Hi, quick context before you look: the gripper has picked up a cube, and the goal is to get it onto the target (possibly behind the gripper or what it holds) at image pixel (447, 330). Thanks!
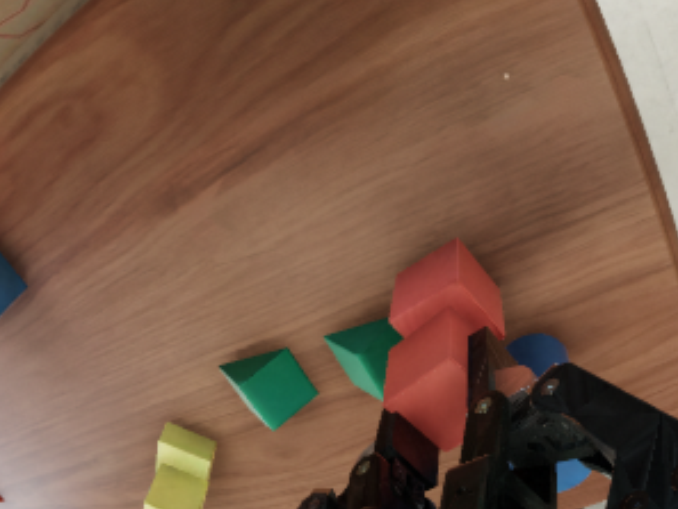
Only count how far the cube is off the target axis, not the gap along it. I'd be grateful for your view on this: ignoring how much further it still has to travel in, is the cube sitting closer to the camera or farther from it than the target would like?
farther
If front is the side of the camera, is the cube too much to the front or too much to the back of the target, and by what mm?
Too much to the back, 7.9 mm.
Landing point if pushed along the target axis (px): [447, 348]
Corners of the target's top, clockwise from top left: [386, 321], [457, 280], [507, 338], [438, 374]
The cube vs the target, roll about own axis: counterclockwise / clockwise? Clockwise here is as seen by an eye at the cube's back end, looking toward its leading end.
Counterclockwise
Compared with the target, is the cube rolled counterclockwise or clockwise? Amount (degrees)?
6.3 deg counterclockwise
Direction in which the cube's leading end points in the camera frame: [-0.05, -0.42, 0.91]
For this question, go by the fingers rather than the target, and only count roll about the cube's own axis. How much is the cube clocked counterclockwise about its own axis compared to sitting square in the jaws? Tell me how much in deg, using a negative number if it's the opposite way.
5.5
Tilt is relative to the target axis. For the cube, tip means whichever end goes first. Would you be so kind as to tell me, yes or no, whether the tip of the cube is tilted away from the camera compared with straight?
Yes
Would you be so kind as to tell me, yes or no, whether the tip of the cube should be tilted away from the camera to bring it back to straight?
No
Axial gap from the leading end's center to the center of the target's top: 2.3 mm
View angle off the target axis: 38.1 deg
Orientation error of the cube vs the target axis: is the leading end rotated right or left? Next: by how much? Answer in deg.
1.8 deg left
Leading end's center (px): [447, 352]
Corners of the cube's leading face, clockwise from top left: [387, 349], [449, 302], [506, 354], [445, 396]
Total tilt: 3.6 deg
